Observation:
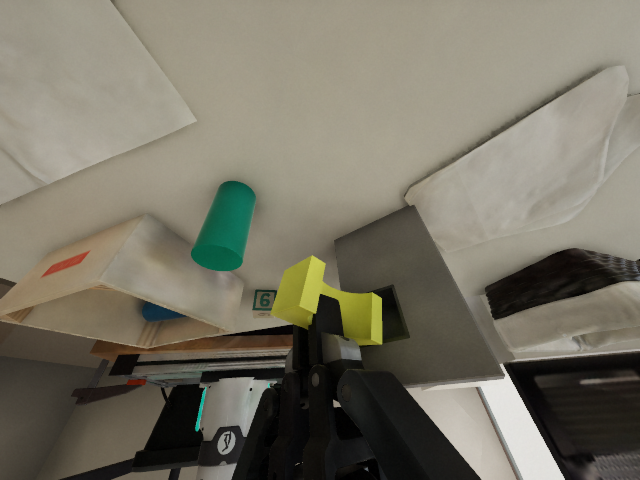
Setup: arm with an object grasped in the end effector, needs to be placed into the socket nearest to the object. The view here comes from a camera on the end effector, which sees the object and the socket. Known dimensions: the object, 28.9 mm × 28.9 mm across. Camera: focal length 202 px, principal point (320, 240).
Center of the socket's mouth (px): (376, 315)
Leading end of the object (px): (364, 322)
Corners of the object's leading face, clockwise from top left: (350, 305), (381, 297), (382, 344), (346, 346)
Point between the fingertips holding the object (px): (315, 301)
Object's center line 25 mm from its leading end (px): (337, 308)
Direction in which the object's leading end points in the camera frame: [0.76, 0.51, 0.42]
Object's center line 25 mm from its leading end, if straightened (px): (345, 312)

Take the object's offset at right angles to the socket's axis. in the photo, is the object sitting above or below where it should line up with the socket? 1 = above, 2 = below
2

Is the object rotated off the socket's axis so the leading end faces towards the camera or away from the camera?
Towards

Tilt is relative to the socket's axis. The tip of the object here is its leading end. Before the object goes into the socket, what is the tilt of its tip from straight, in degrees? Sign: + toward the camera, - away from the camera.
+17.2°

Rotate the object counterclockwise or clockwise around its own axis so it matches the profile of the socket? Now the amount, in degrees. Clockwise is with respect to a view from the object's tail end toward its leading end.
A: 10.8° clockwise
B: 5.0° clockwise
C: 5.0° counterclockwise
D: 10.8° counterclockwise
D

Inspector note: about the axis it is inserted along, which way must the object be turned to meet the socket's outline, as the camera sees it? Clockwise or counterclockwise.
counterclockwise

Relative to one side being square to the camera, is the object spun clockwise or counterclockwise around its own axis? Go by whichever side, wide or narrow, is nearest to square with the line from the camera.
Counterclockwise

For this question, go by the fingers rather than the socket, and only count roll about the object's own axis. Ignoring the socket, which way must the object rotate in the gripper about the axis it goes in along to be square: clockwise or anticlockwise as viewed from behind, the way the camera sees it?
anticlockwise

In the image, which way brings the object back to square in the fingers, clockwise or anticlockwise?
anticlockwise
